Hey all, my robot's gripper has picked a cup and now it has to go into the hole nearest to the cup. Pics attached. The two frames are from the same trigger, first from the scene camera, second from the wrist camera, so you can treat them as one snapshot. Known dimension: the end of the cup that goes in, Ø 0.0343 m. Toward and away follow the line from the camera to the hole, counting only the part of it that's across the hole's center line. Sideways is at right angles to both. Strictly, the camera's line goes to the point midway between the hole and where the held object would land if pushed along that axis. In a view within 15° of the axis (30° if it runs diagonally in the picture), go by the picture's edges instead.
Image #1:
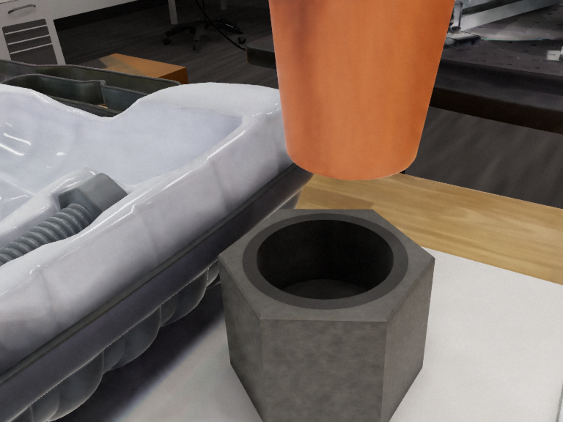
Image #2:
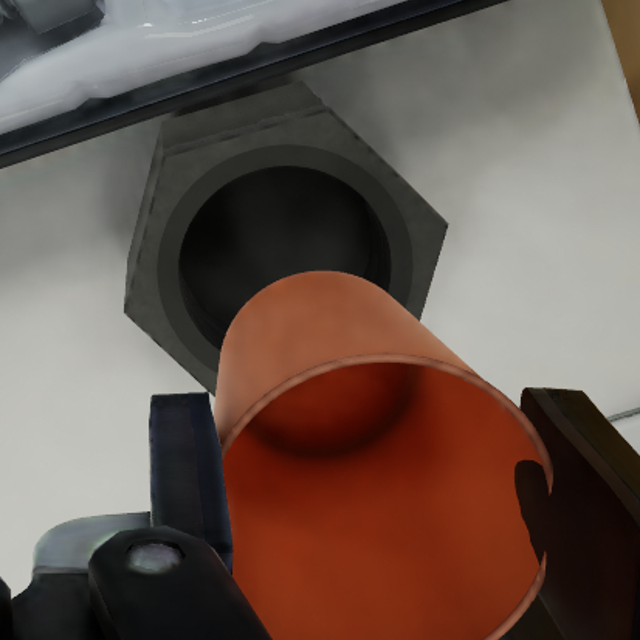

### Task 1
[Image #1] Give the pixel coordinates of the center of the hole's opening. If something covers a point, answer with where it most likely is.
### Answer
(324, 255)
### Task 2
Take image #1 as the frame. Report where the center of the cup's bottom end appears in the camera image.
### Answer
(350, 152)
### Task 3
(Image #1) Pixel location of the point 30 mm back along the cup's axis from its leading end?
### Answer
(359, 18)
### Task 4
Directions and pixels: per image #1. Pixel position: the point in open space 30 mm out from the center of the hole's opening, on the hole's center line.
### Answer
(323, 151)
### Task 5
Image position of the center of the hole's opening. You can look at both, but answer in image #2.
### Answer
(284, 269)
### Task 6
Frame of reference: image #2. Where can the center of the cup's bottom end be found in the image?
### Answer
(318, 363)
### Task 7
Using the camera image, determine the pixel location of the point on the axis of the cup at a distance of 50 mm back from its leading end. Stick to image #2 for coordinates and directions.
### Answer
(379, 516)
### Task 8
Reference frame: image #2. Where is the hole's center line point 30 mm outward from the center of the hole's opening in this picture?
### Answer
(303, 319)
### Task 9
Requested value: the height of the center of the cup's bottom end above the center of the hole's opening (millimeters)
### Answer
31 mm
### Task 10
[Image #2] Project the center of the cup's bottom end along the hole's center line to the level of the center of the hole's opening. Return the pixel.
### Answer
(296, 306)
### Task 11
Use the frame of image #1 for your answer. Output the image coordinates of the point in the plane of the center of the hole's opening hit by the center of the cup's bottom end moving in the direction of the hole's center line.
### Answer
(347, 262)
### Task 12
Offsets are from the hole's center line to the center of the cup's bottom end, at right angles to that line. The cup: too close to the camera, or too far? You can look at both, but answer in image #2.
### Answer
Too far
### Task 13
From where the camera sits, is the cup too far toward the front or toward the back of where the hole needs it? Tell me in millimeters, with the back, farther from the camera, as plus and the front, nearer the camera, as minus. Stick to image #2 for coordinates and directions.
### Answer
+7 mm
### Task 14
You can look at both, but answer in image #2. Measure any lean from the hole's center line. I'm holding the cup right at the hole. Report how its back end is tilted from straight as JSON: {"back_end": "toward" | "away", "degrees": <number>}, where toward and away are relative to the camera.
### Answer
{"back_end": "away", "degrees": 2.4}
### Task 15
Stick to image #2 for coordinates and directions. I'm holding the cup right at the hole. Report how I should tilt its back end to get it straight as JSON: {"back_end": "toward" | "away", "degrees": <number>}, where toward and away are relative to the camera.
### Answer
{"back_end": "toward", "degrees": 2.4}
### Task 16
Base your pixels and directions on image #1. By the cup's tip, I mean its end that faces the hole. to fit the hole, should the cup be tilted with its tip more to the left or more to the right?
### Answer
right
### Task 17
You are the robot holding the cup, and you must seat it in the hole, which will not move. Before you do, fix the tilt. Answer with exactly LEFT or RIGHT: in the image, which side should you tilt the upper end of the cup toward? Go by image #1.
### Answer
LEFT
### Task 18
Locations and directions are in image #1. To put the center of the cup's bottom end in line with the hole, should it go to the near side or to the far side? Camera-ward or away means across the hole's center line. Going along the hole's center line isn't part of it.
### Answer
Far side
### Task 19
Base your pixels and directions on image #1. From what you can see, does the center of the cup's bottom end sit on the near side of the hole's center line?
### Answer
Yes
